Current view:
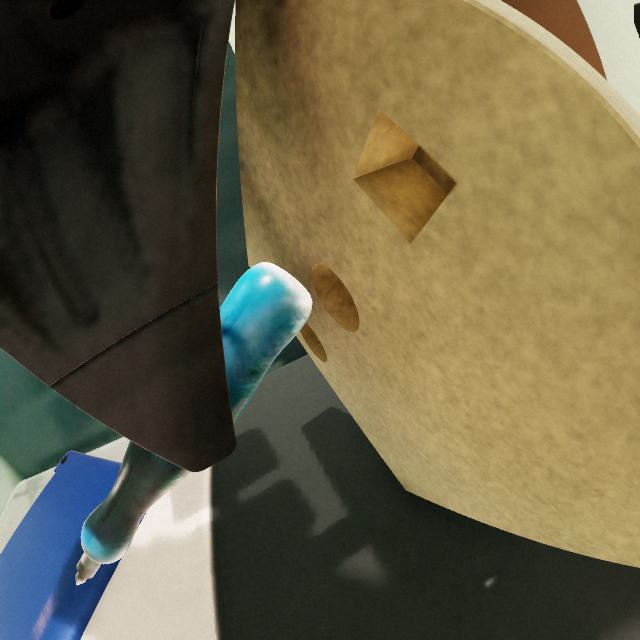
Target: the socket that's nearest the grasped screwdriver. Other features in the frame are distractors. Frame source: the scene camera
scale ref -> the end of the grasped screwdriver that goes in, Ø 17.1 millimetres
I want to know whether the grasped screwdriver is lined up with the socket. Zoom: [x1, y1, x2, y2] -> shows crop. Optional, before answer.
[170, 130, 470, 430]
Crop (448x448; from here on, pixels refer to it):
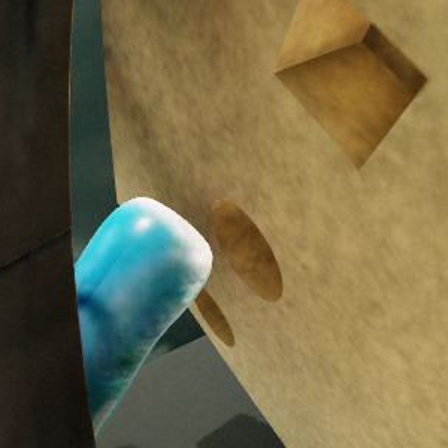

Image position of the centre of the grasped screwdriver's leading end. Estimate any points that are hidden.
(180, 221)

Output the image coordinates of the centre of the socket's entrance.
(245, 252)

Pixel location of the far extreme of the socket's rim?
(226, 259)

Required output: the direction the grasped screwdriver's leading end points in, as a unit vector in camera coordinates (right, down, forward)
[0.61, -0.79, 0.12]

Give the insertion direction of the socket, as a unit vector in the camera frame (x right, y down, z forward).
[0.81, -0.51, 0.30]

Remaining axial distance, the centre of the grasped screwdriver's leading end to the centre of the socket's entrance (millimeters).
6.5 mm

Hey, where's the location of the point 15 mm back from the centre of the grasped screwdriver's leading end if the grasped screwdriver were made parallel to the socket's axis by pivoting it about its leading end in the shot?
(90, 273)

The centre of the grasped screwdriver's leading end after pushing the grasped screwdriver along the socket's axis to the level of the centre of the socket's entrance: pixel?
(215, 201)

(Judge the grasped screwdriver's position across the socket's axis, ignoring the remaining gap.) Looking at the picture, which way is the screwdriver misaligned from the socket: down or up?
Up

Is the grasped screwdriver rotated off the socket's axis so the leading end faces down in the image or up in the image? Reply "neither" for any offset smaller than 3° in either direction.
up

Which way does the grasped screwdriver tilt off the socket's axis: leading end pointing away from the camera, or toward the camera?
toward

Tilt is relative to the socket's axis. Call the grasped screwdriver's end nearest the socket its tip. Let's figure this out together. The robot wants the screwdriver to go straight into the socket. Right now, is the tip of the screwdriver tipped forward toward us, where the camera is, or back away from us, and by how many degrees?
Forward toward us, 8.0 degrees.

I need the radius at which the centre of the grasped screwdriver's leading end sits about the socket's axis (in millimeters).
8.8 mm
